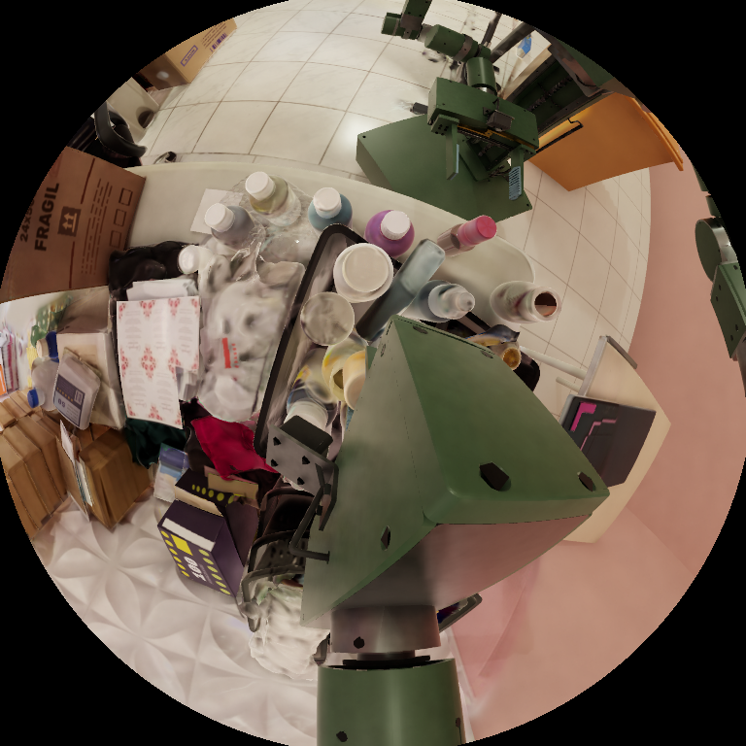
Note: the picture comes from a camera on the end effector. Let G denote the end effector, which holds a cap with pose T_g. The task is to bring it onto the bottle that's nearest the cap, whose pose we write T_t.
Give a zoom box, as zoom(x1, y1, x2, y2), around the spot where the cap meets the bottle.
zoom(290, 280, 430, 420)
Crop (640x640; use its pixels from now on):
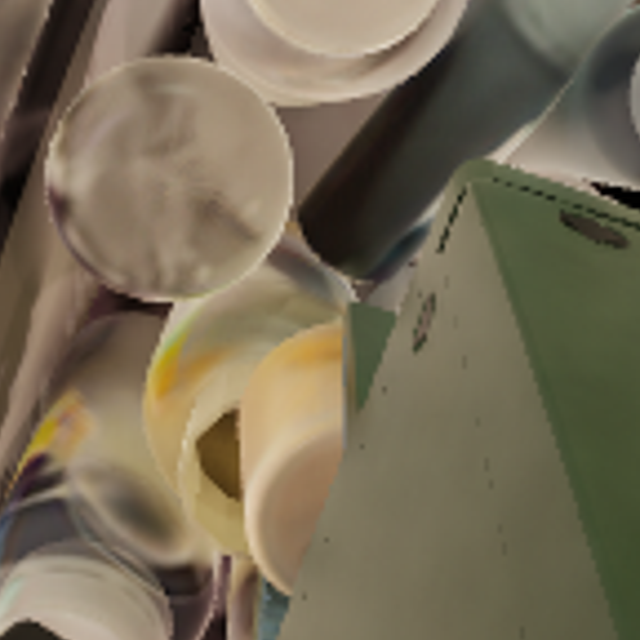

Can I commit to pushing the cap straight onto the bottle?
No. Tilt the cap's tail end 14.4° toward the viewer, pivoting on its leading end. Shift the cap 16.3 mm to the left and 13.3 mm away from the viewer. Then slide it straight on.

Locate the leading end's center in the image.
[349, 418]

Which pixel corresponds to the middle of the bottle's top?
[266, 482]

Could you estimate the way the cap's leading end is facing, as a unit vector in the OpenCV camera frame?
[-0.13, -0.51, 0.85]

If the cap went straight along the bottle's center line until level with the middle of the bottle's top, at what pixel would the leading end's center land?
[346, 405]

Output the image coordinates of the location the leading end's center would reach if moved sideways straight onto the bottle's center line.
[266, 497]
